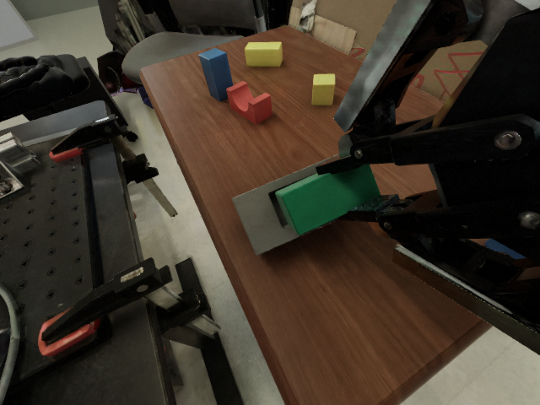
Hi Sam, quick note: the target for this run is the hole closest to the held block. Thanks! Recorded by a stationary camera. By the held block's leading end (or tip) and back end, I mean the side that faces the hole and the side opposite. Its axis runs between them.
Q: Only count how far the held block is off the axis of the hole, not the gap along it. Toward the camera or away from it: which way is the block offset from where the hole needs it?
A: Away
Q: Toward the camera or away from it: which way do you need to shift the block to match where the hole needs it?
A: Toward
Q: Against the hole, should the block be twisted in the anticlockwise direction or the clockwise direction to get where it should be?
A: clockwise
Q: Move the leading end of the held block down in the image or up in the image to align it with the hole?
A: Down
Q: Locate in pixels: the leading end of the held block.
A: (317, 193)
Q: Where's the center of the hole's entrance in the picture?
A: (312, 195)
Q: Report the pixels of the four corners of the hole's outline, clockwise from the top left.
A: (267, 193), (341, 162), (355, 198), (282, 229)
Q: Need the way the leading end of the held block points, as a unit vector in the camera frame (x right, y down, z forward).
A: [-0.12, -0.10, 0.99]
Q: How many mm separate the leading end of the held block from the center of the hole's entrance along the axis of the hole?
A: Hard to tell at this size: roughly 0 to 10 mm. A closer look would settle it.
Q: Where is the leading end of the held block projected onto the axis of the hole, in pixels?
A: (313, 195)
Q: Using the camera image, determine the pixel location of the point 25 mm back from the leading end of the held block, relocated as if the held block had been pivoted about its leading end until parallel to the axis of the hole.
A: (329, 193)
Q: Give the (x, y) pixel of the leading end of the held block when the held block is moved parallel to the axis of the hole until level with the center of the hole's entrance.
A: (316, 193)
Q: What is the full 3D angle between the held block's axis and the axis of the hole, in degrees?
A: 4°
